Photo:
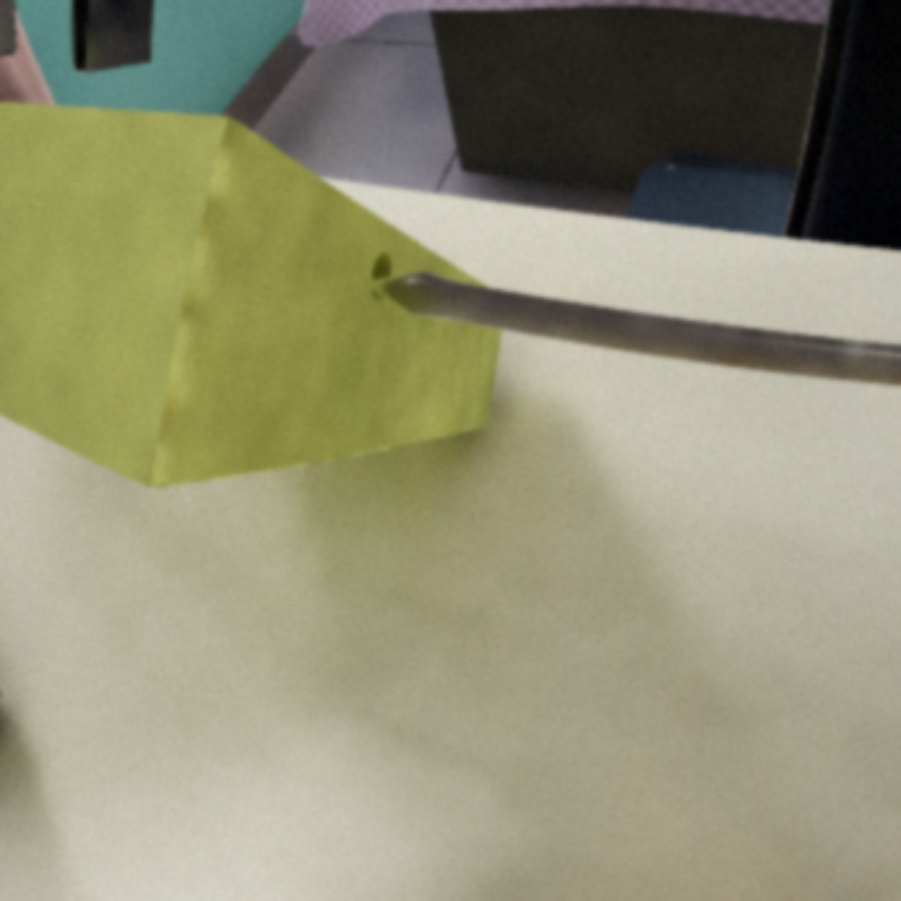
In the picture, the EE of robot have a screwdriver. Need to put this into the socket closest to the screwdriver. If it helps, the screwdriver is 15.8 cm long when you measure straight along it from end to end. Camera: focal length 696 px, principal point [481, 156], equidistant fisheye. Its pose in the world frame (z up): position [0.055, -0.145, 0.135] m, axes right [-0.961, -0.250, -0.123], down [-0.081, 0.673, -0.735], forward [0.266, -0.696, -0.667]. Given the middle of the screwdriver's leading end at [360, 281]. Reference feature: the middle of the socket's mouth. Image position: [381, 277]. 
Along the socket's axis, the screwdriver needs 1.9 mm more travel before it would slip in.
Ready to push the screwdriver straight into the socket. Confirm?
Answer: No. Tilt the screwdriver's rear end 2 degrees toward the top of the picture and 4 degrees away from the viewer, pivoting on its leading end. Move the screwdriver 1 mm toward the top of the picture and 10 mm away from the viewer. Then slide it straight in.

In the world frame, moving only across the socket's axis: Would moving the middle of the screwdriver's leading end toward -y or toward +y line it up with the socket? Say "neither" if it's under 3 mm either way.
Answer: -y

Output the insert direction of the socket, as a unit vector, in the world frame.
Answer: [1.00, 0.00, 0.00]

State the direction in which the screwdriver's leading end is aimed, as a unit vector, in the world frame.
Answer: [1.00, -0.07, -0.03]

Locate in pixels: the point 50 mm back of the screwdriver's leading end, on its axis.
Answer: [873, 362]

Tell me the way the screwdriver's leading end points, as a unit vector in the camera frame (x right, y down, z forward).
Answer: [-0.94, -0.11, 0.34]

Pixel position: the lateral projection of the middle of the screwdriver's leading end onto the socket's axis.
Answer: [396, 279]

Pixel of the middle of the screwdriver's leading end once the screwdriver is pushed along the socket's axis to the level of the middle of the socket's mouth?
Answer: [343, 278]

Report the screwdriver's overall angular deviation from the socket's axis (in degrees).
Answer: 5 degrees
